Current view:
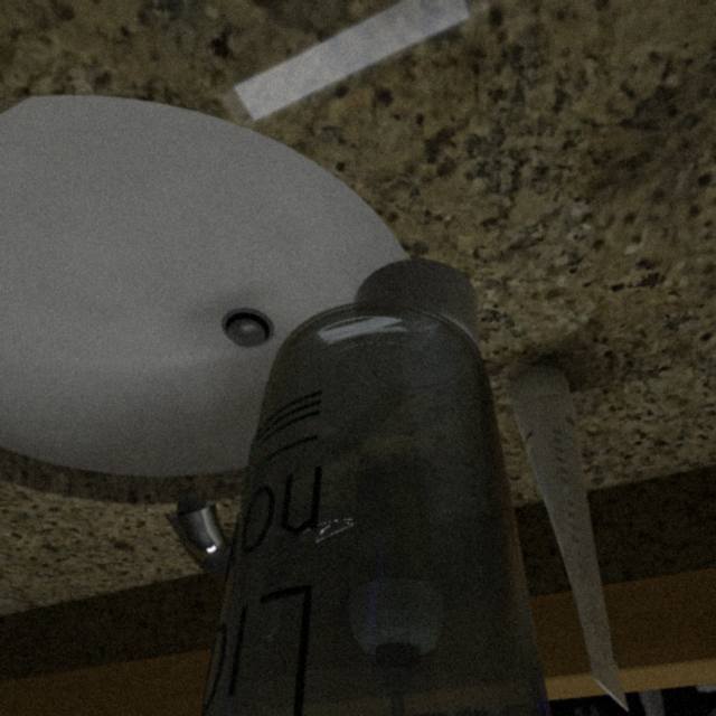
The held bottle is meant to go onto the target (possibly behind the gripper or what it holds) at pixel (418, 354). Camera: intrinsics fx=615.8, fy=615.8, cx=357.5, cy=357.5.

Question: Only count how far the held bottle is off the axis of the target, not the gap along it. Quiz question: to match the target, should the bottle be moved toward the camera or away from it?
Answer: Away from it
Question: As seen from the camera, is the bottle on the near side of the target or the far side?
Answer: near
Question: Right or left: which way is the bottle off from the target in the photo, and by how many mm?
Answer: Left, 10.8 mm
